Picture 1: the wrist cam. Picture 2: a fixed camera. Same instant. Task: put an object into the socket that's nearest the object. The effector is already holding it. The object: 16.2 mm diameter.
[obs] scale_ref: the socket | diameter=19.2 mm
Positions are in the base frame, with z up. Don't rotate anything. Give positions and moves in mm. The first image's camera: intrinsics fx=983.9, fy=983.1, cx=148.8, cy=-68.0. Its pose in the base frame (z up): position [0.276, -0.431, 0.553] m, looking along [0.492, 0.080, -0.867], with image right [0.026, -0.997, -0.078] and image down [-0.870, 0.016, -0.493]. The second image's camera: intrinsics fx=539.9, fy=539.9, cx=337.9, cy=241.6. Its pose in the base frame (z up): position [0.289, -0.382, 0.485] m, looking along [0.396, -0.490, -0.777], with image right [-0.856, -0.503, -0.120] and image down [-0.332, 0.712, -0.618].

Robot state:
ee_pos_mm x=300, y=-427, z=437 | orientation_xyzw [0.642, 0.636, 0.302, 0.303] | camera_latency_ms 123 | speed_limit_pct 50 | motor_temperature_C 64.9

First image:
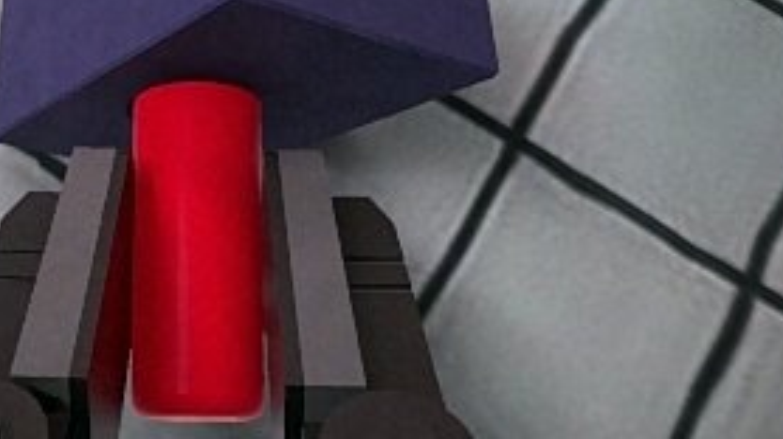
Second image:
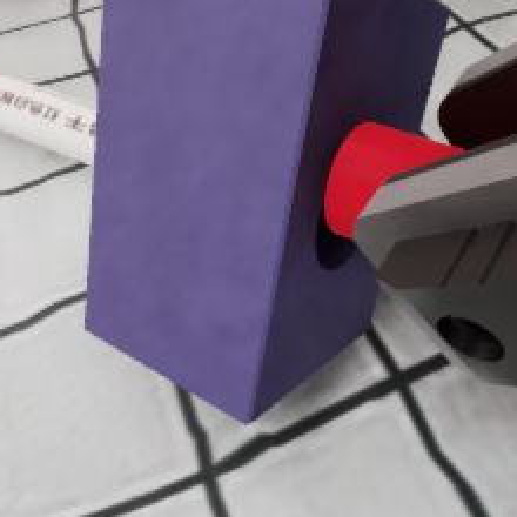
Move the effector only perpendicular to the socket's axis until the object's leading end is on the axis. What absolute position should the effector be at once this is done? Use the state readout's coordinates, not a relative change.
x=300, y=-427, z=430
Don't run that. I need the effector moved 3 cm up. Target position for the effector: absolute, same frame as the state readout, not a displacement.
x=300, y=-427, z=467
